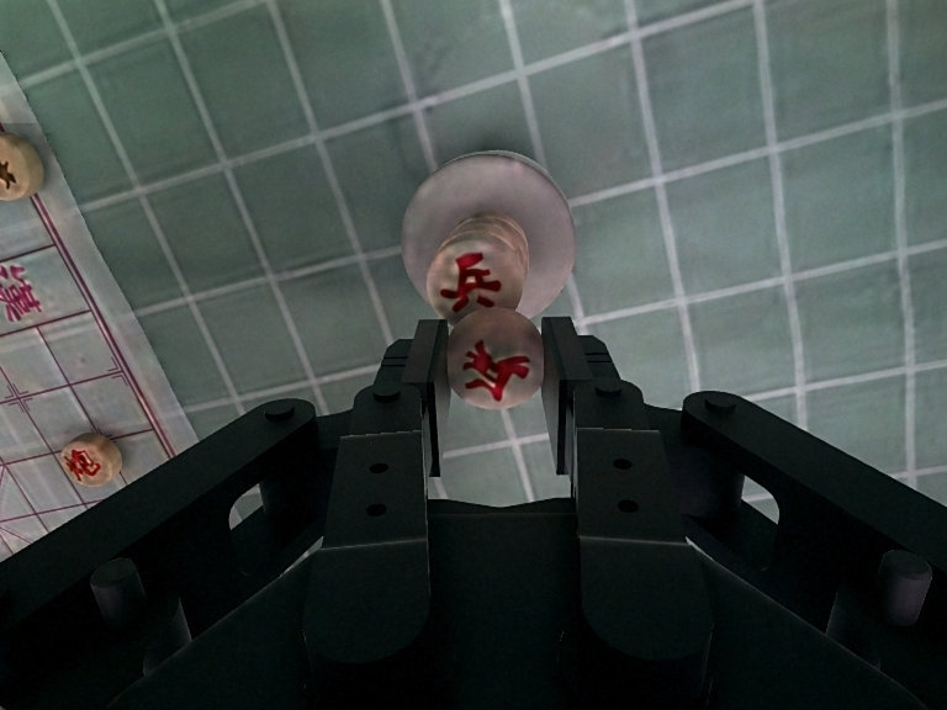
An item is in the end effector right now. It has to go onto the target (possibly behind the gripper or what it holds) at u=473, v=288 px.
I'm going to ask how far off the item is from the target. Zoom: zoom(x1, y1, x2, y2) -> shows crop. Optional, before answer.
zoom(340, 150, 710, 520)
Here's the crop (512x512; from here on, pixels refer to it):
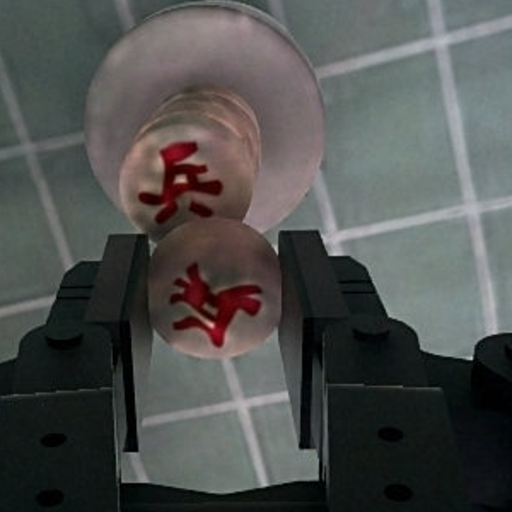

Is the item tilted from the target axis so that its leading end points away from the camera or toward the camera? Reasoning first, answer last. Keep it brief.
Leading end at (214, 276)
10 mm back along its center line: (214, 303)
If it were straight, that would be at (209, 297)
The difference has a component of 4.1 px away from the camera
At about 5.22 px/mm, that's 4.1 / 5.22 = 0.8 mm
Its back end leans asin(0.8 / 10) = 5° that way, so its leading end points toward the camera
Final answer: Toward

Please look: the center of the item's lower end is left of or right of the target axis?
Right

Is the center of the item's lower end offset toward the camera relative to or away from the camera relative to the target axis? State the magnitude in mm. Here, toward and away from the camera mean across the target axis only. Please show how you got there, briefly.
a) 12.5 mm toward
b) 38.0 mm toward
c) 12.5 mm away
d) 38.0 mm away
Leading end at (214, 276), target at (183, 190)
Gap along the axis ≈ 5.3 mm
Pushed straight on, it lands at (216, 265)
Its miss has a component of 62.8 px away from the camera
Scale that way ≈ 5.02 px/mm
Offset = 62.8 / 5.02 = 12.5 mm
Final answer: c

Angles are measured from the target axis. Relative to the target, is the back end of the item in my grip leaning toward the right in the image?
Yes

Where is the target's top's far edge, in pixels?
(167, 251)

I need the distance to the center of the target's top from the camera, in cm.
16.3 cm

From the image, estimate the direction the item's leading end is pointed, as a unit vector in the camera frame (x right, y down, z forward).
[0.02, -0.49, 0.87]

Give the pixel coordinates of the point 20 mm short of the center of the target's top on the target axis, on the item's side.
(170, 225)
